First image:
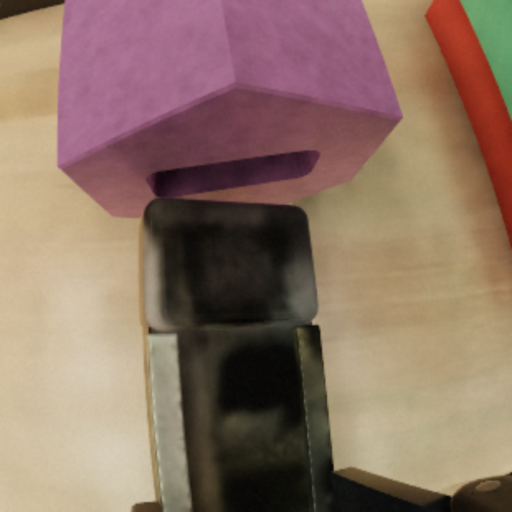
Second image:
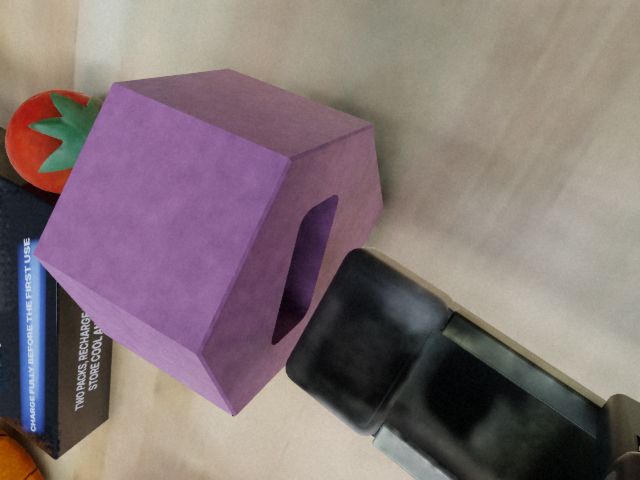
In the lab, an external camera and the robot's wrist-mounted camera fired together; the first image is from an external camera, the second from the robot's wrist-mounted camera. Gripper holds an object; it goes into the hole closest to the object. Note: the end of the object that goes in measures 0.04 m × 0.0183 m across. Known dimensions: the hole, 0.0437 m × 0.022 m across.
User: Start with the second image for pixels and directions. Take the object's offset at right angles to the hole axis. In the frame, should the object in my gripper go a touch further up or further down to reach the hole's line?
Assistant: up
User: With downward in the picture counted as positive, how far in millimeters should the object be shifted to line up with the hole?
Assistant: -5.5 mm
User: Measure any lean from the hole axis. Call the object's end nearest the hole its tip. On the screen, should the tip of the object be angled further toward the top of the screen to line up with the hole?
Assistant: No
